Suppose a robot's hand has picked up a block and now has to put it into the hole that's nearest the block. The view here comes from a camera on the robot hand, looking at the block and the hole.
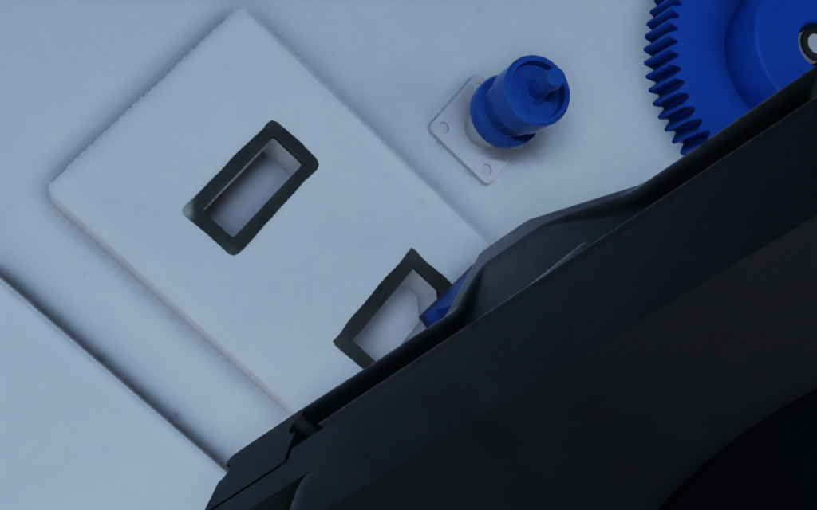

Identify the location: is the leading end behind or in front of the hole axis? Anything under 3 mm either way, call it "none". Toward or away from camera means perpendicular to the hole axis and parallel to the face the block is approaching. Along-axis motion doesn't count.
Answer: behind

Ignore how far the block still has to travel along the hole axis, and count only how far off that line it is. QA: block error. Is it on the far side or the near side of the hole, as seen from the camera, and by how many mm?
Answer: Far side, 10.0 mm

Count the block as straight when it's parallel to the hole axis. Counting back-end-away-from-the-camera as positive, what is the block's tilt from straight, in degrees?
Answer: 11 degrees

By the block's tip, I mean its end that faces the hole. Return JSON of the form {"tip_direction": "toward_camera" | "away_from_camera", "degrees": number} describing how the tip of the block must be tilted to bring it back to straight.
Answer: {"tip_direction": "away_from_camera", "degrees": 11}
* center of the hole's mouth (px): [402, 321]
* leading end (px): [458, 306]
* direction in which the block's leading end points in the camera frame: [-0.52, 0.16, 0.84]
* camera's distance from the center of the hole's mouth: 17.4 cm
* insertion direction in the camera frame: [-0.33, 0.15, 0.93]
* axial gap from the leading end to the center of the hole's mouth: 4.3 mm
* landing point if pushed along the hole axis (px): [450, 308]
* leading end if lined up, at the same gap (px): [410, 319]
